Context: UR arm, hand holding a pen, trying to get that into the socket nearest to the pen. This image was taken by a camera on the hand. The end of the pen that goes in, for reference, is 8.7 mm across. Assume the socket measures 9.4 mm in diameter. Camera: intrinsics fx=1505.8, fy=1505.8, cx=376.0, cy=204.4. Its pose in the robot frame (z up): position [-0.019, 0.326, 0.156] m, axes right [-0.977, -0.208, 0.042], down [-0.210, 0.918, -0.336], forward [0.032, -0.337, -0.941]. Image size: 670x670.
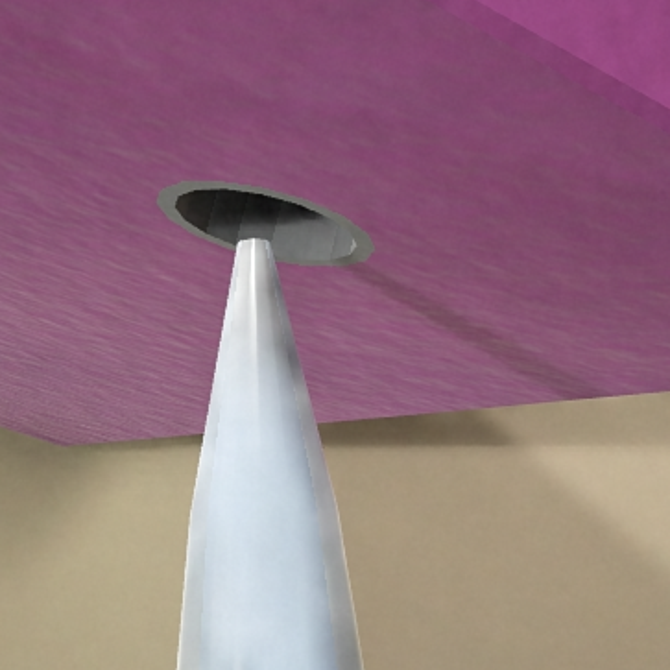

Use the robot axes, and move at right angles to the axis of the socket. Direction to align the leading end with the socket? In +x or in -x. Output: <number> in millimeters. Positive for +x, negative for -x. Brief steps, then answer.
Move right ≈ 0.4 mm, along [-0.99, 0.00, -0.11]
Move away from the camera ≈ 2.1 mm, along [0.11, 0.00, -0.99]
x: 0.4 × -0.99 + 2.1 × 0.11 = -0.2 mm
So: -0.2

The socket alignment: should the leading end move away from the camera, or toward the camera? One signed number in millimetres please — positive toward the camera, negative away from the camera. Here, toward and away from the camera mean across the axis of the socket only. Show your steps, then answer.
Leading end at (253, 243), socket at (265, 226)
Gap along the axis ≈ 1.7 mm
Pushed straight in, it lands at (261, 212)
Its miss has a component of 12.9 px toward the camera
Scale that way ≈ 6.2 px/mm
Offset = 12.9 / 6.2 = 2.1 mm
So: -2.1

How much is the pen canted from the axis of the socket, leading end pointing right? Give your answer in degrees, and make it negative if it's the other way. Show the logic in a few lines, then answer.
Leading end at (253, 243)
10 mm back along its center line: (261, 446)
If it were straight, that would be at (203, 440)
The difference has a component of 57.8 px right
At about 21.25 px/mm, that's 57.8 / 21.25 = 2.7 mm
Its back end leans asin(2.7 / 10) = 16° that way, so its leading end points left
So: -16

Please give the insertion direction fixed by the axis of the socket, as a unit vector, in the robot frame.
[0.00, -1.00, 0.00]

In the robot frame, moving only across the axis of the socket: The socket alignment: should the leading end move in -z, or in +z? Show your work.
Move right ≈ 0.4 mm, along [-0.99, 0.00, -0.11]
Move away from the camera ≈ 2.1 mm, along [0.11, 0.00, -0.99]
z: 0.4 × -0.11 + 2.1 × -0.99 = -2.1 mm
So: -z

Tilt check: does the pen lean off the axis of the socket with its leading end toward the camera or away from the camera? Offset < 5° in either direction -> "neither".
neither

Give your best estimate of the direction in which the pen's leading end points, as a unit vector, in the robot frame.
[0.27, -0.96, 0.03]

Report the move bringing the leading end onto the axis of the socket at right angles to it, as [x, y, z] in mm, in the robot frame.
[-0.1, 0.0, -2.1]

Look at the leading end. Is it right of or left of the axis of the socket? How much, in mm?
Left, 0.4 mm

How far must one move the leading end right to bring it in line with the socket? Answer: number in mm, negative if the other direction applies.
+0.4
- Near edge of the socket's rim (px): (273, 196)
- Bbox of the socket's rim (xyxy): [175, 188, 354, 260]
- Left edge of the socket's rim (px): (174, 203)
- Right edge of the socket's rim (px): (356, 248)
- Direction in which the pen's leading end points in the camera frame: [-0.06, -0.95, 0.30]
